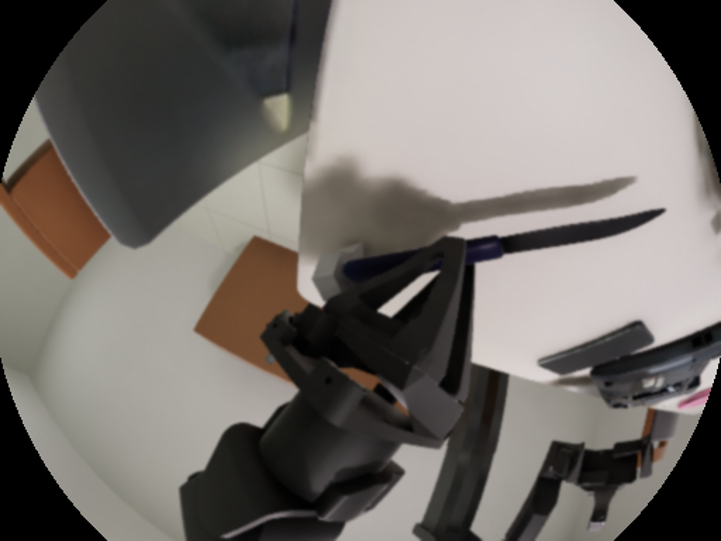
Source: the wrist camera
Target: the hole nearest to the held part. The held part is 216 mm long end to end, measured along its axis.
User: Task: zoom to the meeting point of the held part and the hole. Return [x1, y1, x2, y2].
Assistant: [270, 210, 420, 360]
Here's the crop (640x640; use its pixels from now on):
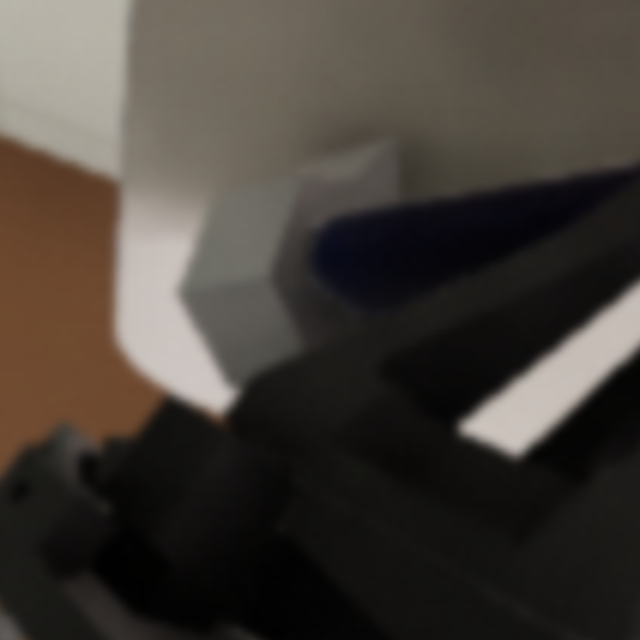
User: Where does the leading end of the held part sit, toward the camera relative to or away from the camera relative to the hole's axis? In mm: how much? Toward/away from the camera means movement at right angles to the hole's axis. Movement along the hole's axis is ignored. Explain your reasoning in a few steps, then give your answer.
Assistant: Leading end at (331, 277), hole at (354, 276)
Gap along the axis ≈ 1.2 mm
Pushed straight in, it lands at (326, 278)
Its miss has a component of 28.3 px toward the camera
Scale that way ≈ 3.87 px/mm
Offset = 28.3 / 3.87 = 7.3 mm
So: Toward, 7.3 mm
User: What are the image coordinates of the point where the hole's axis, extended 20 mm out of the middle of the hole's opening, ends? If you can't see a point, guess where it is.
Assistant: (440, 260)
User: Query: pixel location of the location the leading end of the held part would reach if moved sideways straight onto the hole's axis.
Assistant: (359, 275)
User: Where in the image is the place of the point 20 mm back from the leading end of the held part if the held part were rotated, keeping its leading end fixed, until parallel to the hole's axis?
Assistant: (417, 261)
